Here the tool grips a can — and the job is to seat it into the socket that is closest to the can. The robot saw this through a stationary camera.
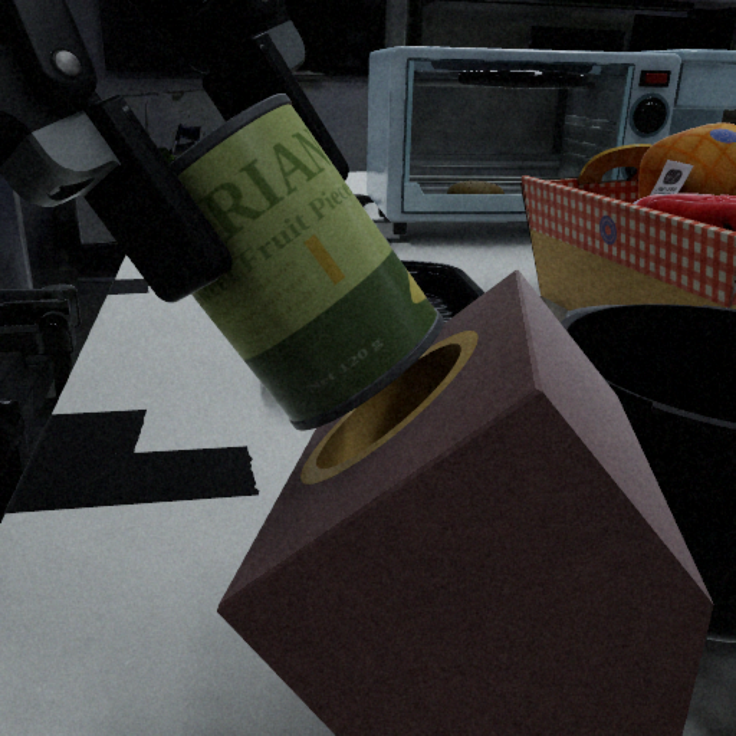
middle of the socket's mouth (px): (387, 404)
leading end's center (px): (367, 371)
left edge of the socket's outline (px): (316, 464)
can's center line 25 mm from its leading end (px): (304, 287)
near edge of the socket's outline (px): (401, 421)
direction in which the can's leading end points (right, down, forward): [0.58, 0.78, 0.22]
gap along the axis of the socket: 0.0093 m
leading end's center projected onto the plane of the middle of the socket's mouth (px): (392, 400)
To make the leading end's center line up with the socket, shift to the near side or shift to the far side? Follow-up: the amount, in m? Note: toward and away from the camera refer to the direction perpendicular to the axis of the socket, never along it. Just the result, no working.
far side, 0.0009 m
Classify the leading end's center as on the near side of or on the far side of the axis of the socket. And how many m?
near side, 0.0009 m
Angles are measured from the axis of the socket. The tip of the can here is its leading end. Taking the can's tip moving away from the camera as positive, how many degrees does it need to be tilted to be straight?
-4°
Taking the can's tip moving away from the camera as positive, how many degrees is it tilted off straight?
4°
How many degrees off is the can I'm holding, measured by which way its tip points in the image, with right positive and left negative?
-3°
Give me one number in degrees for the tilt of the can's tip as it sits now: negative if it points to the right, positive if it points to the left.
+3°
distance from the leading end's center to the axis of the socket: 0.0018 m
